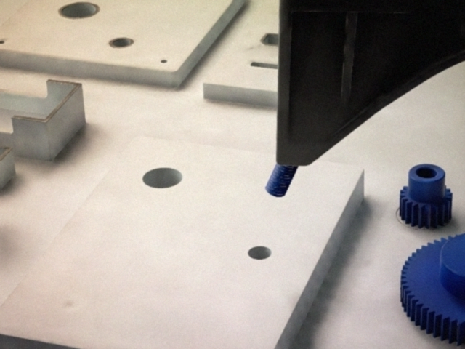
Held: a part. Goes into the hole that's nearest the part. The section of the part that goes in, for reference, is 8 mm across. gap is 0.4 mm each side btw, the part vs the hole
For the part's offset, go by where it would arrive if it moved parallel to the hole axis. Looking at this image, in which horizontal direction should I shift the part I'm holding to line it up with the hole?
To the left.
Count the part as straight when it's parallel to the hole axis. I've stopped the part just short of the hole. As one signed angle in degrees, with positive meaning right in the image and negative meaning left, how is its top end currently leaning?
22.5°
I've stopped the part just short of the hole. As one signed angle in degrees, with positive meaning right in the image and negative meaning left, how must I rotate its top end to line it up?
-22.5°
